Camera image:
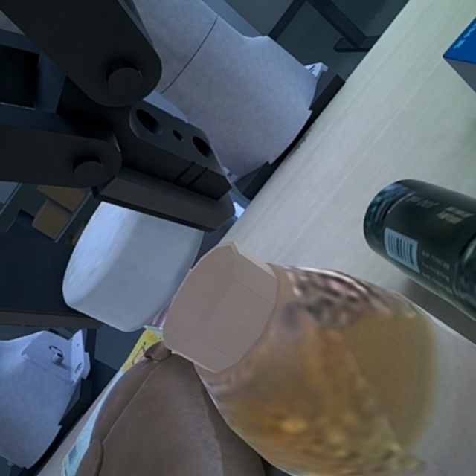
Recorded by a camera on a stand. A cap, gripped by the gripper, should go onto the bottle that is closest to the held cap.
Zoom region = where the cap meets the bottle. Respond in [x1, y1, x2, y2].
[30, 186, 320, 476]
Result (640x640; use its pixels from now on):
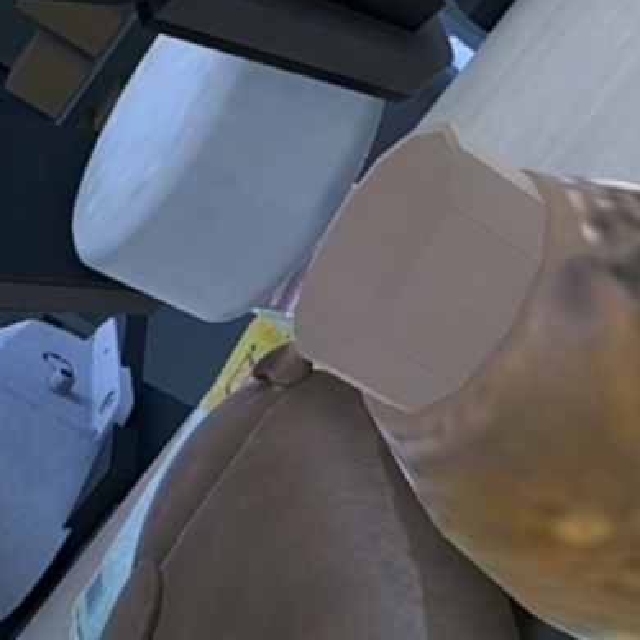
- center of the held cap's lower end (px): (288, 168)
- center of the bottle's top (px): (371, 235)
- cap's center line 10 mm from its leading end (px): (215, 128)
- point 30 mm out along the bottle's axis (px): (160, 103)
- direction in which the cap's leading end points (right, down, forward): [0.76, 0.48, 0.45]
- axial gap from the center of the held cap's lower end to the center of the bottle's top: 1.38 cm
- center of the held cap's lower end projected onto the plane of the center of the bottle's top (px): (381, 227)

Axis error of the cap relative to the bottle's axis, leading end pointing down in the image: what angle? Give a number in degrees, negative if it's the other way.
-3

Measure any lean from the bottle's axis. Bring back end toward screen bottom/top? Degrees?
Toward screen top, 3°

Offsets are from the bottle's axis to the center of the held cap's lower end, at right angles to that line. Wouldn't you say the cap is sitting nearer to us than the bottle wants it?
Yes

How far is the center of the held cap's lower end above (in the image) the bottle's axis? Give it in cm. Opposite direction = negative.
0.14

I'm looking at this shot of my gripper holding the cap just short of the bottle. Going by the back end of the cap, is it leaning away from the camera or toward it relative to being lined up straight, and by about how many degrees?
Toward the camera, 4°

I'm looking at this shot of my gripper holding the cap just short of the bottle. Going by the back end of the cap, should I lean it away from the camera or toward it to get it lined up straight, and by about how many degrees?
Away from the camera, 4°
